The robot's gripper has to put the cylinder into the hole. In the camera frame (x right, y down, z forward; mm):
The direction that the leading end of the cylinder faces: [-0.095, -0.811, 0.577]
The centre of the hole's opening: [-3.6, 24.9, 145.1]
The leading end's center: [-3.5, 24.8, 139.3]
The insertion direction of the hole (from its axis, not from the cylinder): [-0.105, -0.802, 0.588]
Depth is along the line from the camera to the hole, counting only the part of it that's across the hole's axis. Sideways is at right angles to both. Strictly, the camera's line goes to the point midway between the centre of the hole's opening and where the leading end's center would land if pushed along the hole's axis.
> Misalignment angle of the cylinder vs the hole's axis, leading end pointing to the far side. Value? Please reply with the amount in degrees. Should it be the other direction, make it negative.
-0.8
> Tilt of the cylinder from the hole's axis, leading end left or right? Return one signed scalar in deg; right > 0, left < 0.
0.6
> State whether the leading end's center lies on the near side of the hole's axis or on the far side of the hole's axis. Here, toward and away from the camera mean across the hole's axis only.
near side
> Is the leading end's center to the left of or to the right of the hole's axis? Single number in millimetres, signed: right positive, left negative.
0
